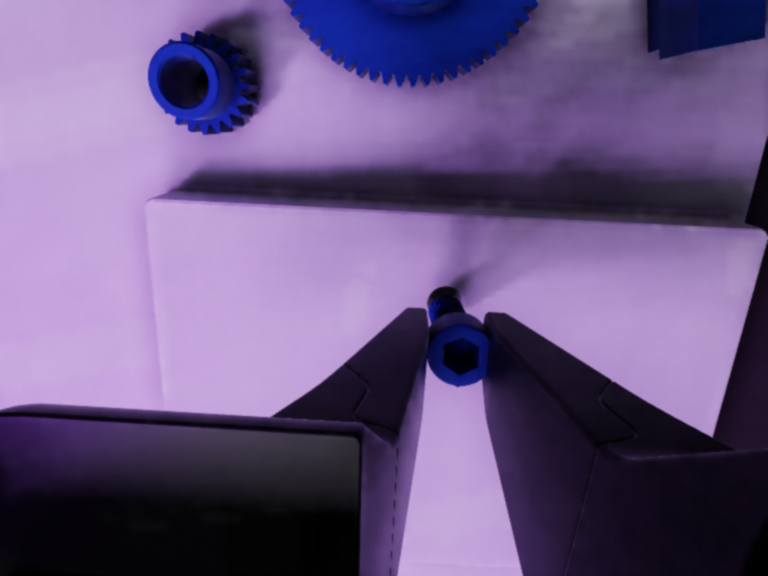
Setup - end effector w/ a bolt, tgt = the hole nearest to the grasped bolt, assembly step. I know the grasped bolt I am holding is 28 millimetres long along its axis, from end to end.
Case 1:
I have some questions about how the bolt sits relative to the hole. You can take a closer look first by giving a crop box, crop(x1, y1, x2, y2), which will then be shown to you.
crop(370, 250, 500, 380)
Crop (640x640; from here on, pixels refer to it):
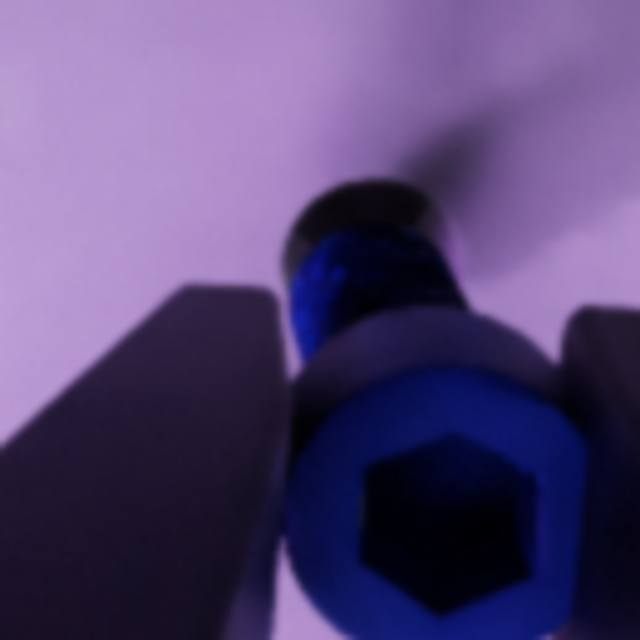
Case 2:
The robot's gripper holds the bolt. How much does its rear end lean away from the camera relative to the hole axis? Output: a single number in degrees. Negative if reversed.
-3
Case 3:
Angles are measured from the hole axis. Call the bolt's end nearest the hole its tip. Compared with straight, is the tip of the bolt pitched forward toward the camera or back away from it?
The tip is pitched back away from the camera.
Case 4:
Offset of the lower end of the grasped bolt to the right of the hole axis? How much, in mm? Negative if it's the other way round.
0
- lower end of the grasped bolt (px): (372, 300)
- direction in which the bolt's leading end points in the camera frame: [0.05, -0.26, 0.96]
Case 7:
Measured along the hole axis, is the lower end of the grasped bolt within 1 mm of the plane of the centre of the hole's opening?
no
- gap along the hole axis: 5 mm
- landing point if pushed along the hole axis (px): (364, 264)
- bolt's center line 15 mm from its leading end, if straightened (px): (399, 421)
